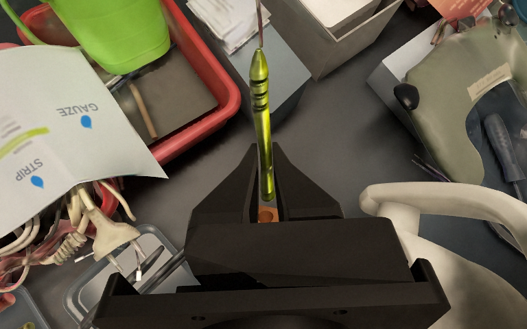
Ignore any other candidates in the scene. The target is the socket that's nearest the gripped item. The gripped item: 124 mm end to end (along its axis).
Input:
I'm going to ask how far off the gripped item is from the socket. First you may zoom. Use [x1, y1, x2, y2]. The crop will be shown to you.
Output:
[220, 140, 320, 240]
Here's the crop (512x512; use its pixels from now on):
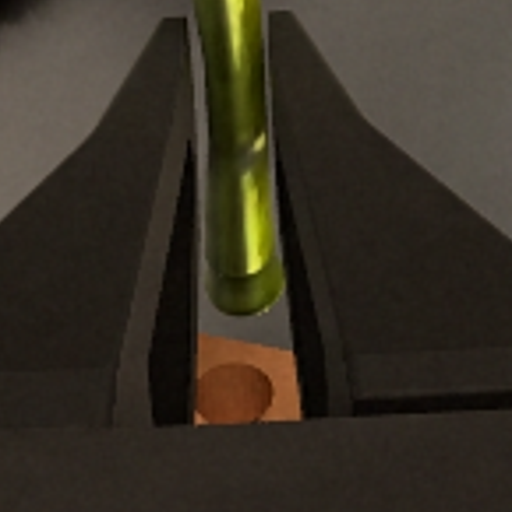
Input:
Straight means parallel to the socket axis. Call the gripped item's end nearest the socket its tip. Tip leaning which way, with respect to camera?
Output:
Away from the camera.
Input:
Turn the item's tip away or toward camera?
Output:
toward
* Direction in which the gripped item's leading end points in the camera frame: [0.06, 0.73, 0.68]
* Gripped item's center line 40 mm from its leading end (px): (224, 61)
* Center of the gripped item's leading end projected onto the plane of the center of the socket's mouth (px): (252, 401)
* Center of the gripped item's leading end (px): (244, 290)
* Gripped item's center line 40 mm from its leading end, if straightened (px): (225, 39)
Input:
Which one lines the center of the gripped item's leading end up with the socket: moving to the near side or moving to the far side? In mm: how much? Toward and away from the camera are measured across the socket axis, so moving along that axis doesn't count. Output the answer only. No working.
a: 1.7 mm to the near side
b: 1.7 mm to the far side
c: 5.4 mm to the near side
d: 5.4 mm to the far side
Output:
b
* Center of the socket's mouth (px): (231, 393)
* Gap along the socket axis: 21.7 mm
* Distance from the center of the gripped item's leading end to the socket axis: 3.3 mm
